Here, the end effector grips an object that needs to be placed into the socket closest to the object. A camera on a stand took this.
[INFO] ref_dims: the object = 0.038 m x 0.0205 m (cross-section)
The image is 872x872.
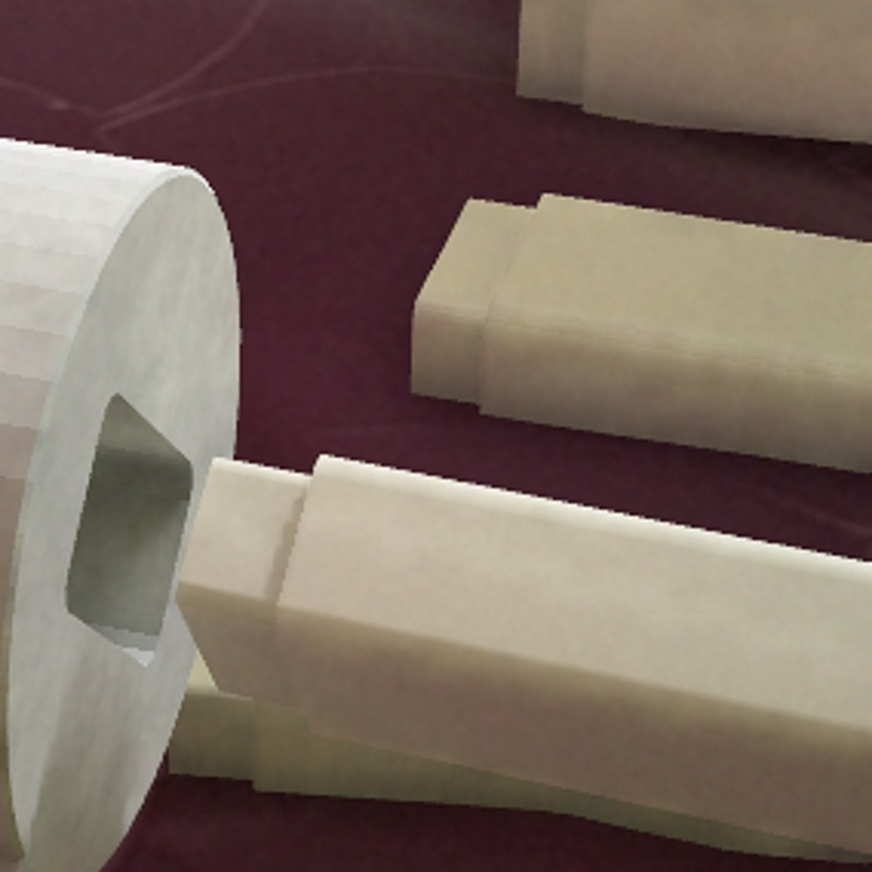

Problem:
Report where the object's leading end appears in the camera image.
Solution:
(217, 577)
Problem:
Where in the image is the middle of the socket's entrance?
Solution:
(132, 533)
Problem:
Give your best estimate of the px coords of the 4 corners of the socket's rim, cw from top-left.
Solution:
(110, 385), (197, 468), (152, 670), (60, 606)
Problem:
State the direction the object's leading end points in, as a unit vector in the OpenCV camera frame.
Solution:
[-0.95, -0.19, 0.26]
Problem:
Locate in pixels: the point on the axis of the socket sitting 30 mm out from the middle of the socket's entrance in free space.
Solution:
(404, 584)
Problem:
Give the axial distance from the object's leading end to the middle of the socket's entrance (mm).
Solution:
10
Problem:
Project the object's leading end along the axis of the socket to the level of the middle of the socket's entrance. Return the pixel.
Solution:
(126, 560)
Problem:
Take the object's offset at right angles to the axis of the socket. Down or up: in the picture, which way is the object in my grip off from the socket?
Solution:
down
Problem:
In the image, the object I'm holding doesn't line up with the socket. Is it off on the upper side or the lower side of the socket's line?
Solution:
lower
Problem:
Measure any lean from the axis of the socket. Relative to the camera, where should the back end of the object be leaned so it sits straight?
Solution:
Toward the camera
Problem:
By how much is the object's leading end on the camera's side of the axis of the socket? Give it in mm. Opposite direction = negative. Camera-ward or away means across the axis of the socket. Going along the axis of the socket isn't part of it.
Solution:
0
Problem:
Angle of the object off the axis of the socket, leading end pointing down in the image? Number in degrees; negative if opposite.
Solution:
-1
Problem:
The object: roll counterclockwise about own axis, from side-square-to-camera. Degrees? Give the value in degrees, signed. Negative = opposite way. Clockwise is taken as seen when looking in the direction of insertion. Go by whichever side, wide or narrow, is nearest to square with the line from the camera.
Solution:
-17
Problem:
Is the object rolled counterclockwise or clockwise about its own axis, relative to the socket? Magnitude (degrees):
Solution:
9° clockwise
